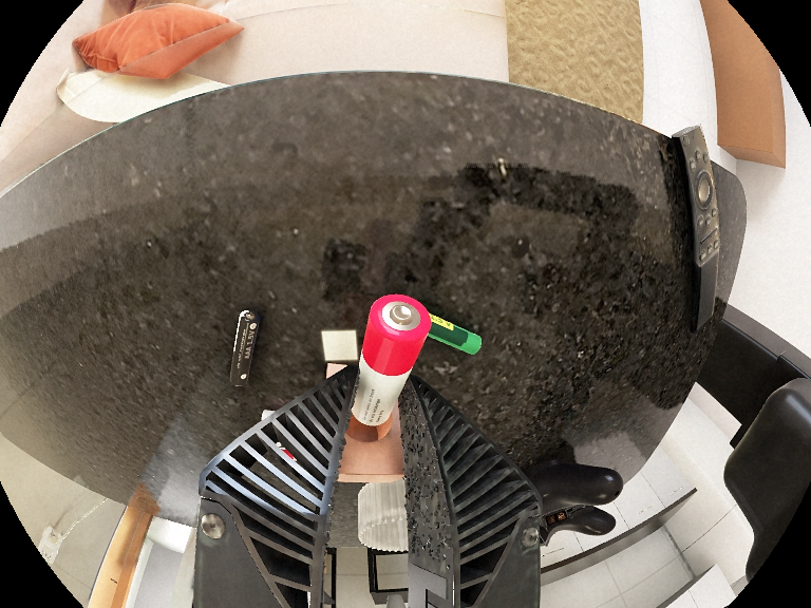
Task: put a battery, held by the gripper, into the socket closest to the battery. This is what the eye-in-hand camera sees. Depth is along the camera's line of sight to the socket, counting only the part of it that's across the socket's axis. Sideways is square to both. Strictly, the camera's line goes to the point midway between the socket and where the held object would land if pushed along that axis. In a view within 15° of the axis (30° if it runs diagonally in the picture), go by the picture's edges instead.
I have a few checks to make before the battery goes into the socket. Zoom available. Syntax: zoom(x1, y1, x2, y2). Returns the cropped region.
zoom(270, 290, 470, 490)
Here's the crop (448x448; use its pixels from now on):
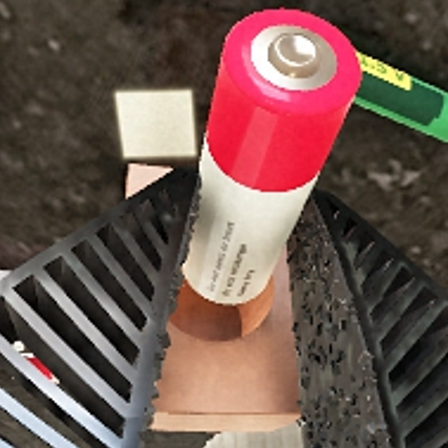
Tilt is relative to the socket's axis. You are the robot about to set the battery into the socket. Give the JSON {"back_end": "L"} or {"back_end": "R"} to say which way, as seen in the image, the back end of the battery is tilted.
{"back_end": "L"}
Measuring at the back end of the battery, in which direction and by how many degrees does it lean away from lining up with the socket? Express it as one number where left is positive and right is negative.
+3°
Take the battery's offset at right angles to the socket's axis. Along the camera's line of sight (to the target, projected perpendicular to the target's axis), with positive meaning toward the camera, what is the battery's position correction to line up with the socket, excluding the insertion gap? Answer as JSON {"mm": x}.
{"mm": 2.3}
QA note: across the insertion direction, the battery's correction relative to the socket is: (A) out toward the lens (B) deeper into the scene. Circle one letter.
A
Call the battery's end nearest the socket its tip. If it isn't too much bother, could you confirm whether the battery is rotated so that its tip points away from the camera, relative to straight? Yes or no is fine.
No
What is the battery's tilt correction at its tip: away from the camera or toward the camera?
The tip needs 5° away from the camera.
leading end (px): [226, 263]
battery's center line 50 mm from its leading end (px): [296, 50]
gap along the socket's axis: 4.3 mm
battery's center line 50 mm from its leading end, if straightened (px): [309, 94]
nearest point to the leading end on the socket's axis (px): [218, 275]
